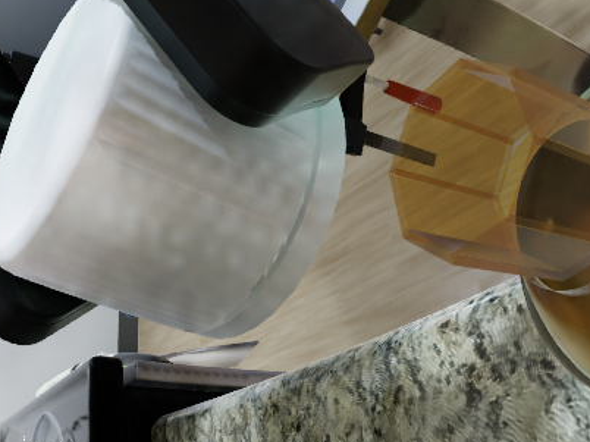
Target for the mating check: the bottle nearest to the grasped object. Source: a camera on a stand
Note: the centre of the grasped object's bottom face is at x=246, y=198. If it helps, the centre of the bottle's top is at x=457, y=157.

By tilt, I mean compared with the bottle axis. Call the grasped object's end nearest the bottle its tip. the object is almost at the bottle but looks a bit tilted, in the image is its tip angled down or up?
its tip is angled down.
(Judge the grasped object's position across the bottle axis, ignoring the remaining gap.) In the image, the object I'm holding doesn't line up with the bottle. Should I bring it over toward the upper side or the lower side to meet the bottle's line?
upper
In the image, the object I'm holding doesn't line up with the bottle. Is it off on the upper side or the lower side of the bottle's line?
lower
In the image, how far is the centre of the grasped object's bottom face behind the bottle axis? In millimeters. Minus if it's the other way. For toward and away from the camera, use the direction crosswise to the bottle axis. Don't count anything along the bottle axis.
5.0
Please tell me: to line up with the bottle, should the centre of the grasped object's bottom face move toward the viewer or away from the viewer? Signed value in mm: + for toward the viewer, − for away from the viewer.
5.0
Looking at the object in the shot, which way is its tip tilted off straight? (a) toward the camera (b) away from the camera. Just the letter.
b
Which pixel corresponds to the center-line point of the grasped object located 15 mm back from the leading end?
x=128, y=148
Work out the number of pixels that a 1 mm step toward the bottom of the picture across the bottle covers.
8.0
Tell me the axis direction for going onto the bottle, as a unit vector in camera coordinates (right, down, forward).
[0.81, 0.24, 0.54]
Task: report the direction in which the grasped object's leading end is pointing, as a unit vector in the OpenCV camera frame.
[0.71, 0.38, 0.59]
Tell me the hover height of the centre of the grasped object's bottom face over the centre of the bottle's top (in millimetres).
24.2
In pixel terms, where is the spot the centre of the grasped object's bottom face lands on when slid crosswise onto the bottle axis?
x=292, y=106
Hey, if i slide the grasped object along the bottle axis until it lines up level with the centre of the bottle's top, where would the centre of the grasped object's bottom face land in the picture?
x=411, y=232
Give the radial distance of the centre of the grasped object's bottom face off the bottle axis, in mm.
11.8
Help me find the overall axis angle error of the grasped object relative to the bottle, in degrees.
10
